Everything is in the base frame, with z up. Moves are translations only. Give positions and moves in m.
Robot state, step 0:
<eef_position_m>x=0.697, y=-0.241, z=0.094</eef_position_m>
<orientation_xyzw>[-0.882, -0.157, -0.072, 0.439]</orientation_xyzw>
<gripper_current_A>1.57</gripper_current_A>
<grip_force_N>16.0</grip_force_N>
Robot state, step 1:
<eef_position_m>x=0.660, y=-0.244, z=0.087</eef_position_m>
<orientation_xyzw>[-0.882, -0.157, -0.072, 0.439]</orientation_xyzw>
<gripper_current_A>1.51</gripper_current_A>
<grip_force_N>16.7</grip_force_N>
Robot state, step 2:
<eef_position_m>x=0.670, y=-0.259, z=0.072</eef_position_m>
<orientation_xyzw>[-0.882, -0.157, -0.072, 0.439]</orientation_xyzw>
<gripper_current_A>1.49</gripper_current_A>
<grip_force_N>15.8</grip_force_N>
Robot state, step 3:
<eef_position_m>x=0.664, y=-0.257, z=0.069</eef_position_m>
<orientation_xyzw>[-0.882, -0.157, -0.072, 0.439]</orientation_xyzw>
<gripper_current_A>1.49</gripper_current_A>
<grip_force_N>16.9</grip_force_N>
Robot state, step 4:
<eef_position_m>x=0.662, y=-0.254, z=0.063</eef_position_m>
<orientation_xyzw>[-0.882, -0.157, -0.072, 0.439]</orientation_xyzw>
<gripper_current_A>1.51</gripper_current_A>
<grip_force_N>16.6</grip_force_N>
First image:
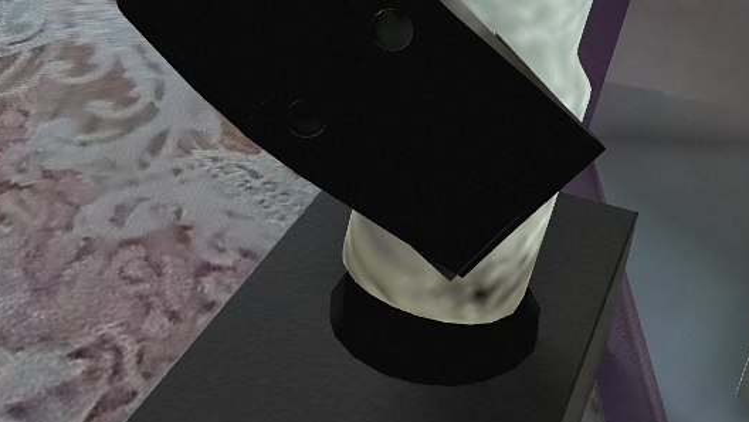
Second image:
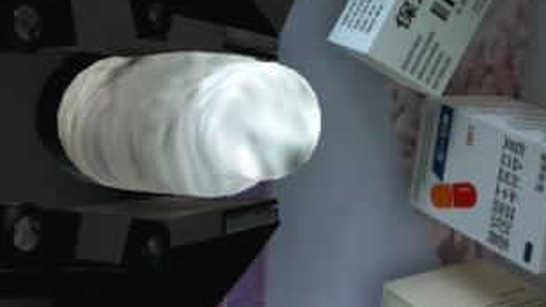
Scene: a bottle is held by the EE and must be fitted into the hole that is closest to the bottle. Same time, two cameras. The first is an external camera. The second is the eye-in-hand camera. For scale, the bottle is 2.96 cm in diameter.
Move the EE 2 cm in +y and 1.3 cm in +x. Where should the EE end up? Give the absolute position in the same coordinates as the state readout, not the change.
x=0.675, y=-0.234, z=0.063
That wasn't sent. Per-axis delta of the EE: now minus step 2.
x=-0.008, y=0.005, z=-0.009
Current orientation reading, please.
[-0.882, -0.157, -0.072, 0.439]
